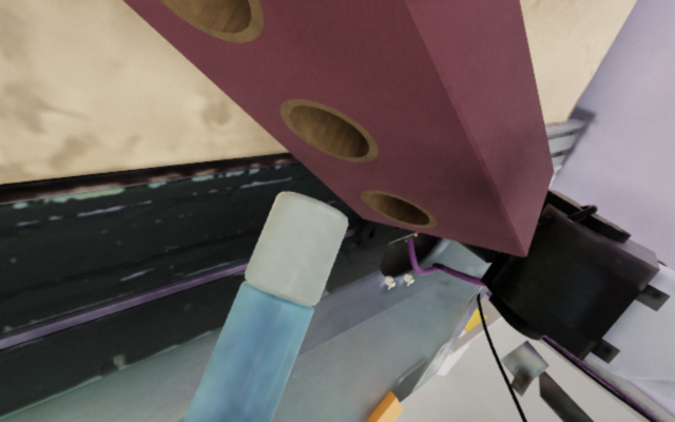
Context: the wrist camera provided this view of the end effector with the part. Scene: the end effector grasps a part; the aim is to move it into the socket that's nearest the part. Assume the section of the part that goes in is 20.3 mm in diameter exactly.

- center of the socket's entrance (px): (328, 133)
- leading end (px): (315, 204)
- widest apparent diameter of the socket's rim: 89 px
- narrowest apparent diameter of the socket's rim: 36 px
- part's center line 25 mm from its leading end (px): (279, 293)
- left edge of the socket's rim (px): (288, 113)
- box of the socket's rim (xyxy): [288, 105, 369, 157]
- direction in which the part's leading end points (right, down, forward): [0.36, -0.92, 0.16]
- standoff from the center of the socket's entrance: 17.7 mm
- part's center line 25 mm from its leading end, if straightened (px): (273, 291)
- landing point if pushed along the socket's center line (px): (341, 148)
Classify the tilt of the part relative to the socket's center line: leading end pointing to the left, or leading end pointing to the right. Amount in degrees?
4° left
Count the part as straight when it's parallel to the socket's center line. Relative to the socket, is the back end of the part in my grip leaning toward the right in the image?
Yes
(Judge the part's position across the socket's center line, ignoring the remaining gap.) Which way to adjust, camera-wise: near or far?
Near.
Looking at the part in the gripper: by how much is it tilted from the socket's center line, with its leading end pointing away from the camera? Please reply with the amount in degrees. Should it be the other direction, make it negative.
-4
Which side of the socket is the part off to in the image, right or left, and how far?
Right, 5.0 mm
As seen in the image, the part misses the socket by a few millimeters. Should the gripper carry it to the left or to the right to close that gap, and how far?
To the left, 5.0 mm
